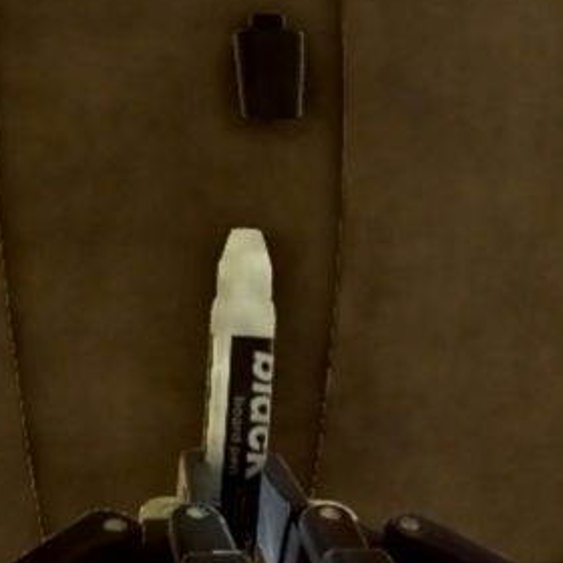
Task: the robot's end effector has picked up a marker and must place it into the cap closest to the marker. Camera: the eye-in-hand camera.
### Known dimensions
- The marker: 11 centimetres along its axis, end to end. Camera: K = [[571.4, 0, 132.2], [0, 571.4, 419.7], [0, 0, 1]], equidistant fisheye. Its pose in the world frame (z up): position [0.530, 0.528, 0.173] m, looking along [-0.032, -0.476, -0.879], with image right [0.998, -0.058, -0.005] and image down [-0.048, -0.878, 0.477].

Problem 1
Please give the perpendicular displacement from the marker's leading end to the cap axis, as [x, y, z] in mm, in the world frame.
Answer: [7.4, 0.0, -0.6]

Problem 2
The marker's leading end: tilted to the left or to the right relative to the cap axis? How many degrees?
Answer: Right, 1°

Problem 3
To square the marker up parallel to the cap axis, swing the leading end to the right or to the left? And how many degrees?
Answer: Left, 1°

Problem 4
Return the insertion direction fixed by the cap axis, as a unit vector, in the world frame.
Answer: [0.00, 1.00, 0.00]

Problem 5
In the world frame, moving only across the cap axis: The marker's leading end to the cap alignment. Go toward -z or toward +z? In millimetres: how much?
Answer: Unclear from this view: somewhere between 2.0 mm -z and 8.0 mm +z. I'd look again from closer, or from another side.

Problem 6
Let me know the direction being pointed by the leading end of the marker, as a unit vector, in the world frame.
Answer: [0.10, 0.94, -0.34]

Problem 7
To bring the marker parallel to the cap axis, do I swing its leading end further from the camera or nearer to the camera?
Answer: Nearer

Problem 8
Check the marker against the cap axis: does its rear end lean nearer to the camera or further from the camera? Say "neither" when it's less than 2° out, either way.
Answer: Nearer

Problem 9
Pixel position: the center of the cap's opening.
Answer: (271, 115)

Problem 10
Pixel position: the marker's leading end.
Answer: (246, 231)

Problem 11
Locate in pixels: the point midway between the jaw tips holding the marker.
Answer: (226, 480)

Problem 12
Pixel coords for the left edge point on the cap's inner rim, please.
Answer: (243, 115)

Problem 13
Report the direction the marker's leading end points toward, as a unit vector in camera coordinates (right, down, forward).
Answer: [0.04, -0.99, -0.15]

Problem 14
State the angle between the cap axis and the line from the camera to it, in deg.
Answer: 88°

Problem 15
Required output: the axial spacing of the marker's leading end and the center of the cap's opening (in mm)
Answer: 31.8 mm

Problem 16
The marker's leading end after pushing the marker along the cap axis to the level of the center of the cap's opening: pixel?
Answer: (244, 115)
